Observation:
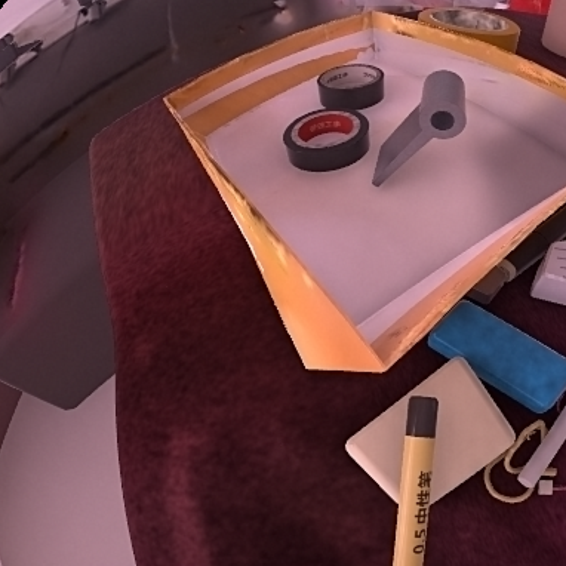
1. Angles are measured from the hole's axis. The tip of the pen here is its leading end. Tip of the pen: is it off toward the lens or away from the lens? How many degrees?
Toward the lens, 13°

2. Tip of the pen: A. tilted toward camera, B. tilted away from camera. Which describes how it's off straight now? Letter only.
A
